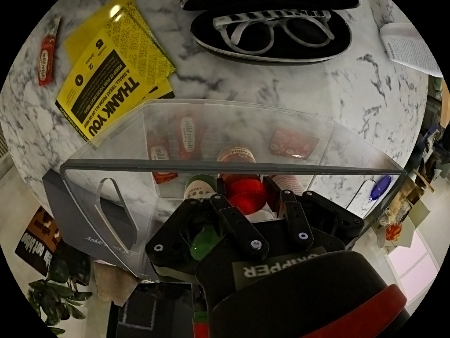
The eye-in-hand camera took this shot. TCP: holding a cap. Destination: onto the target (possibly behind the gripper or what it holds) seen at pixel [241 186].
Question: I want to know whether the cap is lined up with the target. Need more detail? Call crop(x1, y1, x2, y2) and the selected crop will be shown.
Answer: crop(200, 130, 300, 230)
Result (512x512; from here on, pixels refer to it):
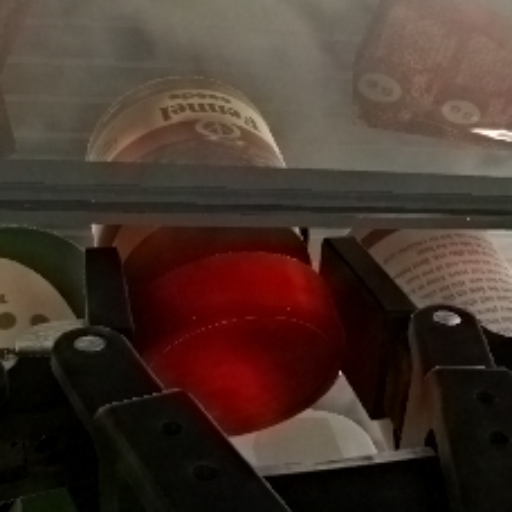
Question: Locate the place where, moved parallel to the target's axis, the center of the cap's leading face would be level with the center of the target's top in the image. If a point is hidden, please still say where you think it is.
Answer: [222, 317]
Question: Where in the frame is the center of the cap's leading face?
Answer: [225, 328]
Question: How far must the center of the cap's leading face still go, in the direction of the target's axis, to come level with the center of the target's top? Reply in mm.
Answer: 3.1 mm
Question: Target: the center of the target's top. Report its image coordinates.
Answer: [214, 289]
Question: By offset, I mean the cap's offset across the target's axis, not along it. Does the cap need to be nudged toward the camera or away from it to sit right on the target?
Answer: Toward it
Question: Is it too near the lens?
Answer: No
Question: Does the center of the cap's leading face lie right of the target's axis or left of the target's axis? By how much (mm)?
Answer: 0.1 mm right
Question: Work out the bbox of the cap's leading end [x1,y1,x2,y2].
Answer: [114, 251, 332, 391]
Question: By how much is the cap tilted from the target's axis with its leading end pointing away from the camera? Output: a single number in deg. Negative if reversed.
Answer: -7
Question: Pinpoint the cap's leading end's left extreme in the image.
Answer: [118, 355]
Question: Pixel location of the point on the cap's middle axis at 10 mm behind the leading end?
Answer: [235, 368]
